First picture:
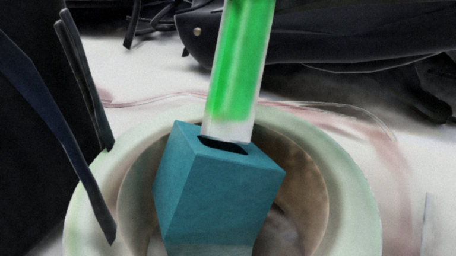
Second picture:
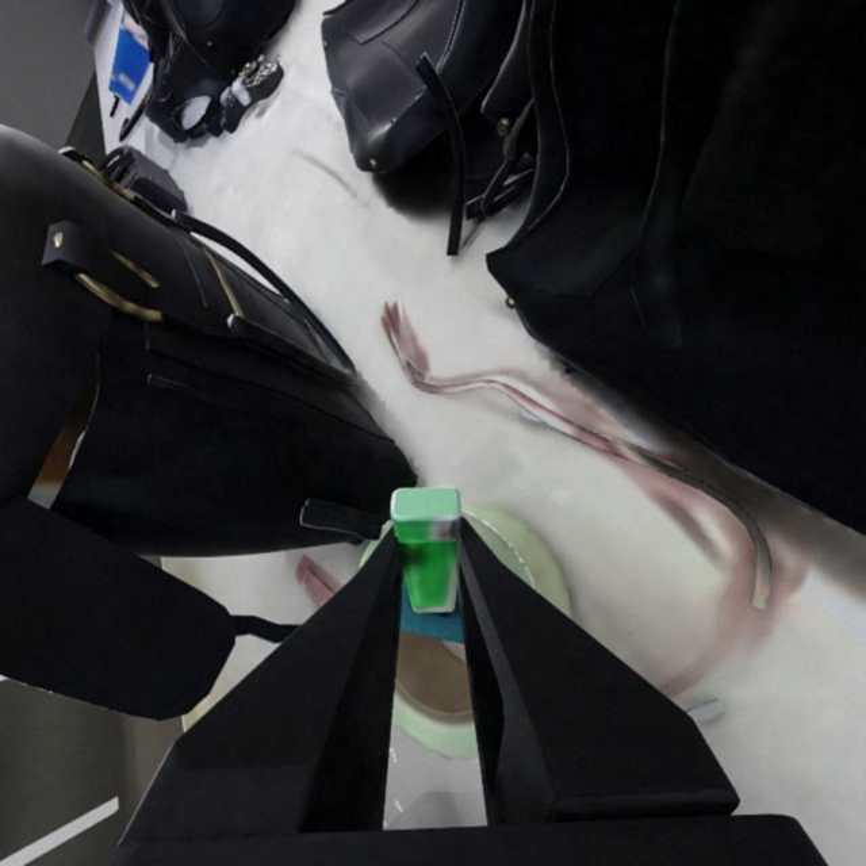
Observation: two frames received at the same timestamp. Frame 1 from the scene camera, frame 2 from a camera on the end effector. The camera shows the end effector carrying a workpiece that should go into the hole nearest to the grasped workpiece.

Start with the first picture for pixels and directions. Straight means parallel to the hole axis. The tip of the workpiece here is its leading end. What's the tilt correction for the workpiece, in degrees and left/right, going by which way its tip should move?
11° left

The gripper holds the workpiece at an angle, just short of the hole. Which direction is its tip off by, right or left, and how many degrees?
Right, 11 degrees

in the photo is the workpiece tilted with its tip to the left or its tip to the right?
right

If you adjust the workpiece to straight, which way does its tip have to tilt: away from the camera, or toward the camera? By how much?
Away from the camera, 12 degrees
